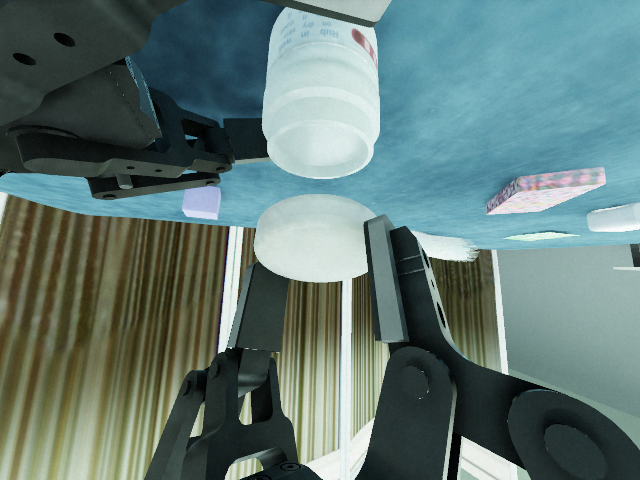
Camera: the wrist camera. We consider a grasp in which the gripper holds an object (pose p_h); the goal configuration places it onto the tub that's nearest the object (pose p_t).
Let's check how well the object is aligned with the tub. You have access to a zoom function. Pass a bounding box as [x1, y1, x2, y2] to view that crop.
[190, 80, 440, 330]
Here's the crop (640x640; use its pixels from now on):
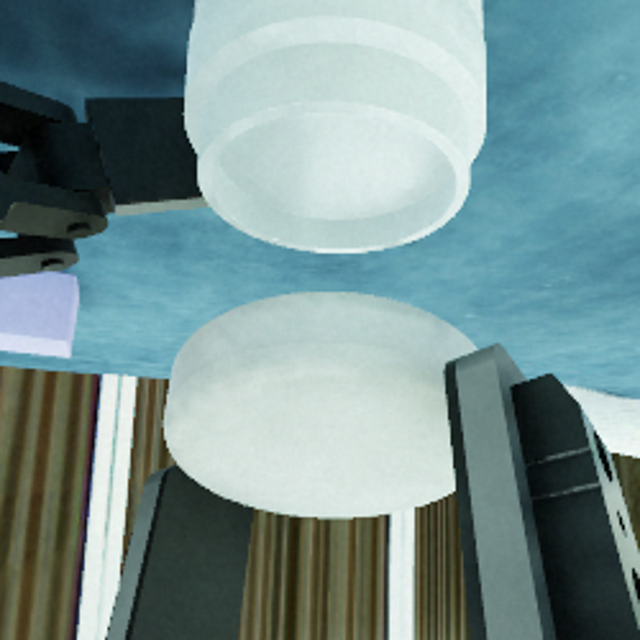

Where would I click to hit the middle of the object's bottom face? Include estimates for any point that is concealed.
(330, 401)

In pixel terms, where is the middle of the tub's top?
(333, 196)

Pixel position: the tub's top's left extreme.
(200, 192)

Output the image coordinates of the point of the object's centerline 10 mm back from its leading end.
(329, 451)

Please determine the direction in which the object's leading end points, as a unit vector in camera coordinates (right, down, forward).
[0.02, -0.84, 0.54]

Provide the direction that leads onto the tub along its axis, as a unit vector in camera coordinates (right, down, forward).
[0.03, -0.99, 0.13]

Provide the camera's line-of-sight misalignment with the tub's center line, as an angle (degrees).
60

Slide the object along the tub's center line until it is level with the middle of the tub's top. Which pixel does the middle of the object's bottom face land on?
(335, 228)

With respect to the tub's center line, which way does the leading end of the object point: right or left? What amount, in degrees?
0 degrees

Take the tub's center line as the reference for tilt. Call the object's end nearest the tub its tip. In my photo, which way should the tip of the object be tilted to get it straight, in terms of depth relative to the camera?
Toward the camera

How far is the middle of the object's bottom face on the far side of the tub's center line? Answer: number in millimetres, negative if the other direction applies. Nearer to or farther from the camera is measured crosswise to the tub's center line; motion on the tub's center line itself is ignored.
11.2

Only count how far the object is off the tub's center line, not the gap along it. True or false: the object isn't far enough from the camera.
False

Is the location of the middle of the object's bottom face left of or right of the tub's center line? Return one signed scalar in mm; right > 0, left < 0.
0.6
